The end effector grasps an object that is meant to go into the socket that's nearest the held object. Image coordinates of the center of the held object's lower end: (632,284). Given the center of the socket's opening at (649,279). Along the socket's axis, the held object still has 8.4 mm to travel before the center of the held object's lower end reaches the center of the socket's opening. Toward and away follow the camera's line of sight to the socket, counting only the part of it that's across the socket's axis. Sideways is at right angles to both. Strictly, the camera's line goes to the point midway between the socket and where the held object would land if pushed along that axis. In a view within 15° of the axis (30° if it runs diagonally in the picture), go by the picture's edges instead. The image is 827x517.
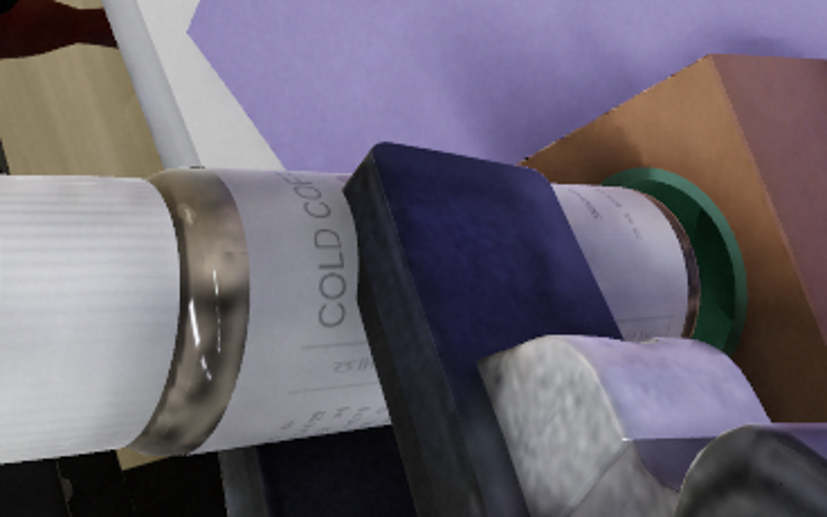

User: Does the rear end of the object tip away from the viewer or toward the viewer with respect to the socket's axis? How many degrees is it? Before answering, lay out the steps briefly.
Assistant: Leading end at (632,284)
50 mm back along its center line: (275,301)
If it were straight, that would be at (303,365)
The difference has a component of 23.0 px away from the viewer
At about 6.68 px/mm, that's 23.0 / 6.68 = 3.4 mm
Its rear end leans asin(3.4 / 50) = 4° that way, so its leading end points toward the viewer
Answer: away, 4°
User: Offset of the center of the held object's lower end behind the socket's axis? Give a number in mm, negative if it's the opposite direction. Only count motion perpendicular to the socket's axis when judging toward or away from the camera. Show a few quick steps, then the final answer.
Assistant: Leading end at (632,284), socket at (649,279)
Gap along the axis ≈ 8.4 mm
Pushed straight in, it lands at (669,275)
Its miss has a component of 20.3 px toward the viewer
Scale that way ≈ 6.09 px/mm
Offset = 20.3 / 6.09 = 3.3 mm
Answer: -3.3
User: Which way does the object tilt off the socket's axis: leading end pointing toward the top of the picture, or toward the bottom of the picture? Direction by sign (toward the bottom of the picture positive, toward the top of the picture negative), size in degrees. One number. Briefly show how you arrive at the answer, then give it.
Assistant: Leading end at (632,284)
50 mm back along its center line: (275,301)
If it were straight, that would be at (303,365)
The difference has a component of 70.2 px toward the top of the picture
At about 11.45 px/mm, that's 70.2 / 11.45 = 6.1 mm
Its rear end leans asin(6.1 / 50) = 7° that way, so its leading end points toward the bottom of the picture
Answer: 7
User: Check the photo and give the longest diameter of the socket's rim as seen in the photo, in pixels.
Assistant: 206 px
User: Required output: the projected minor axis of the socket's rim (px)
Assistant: 158 px
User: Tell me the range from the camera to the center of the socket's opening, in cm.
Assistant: 14.4 cm
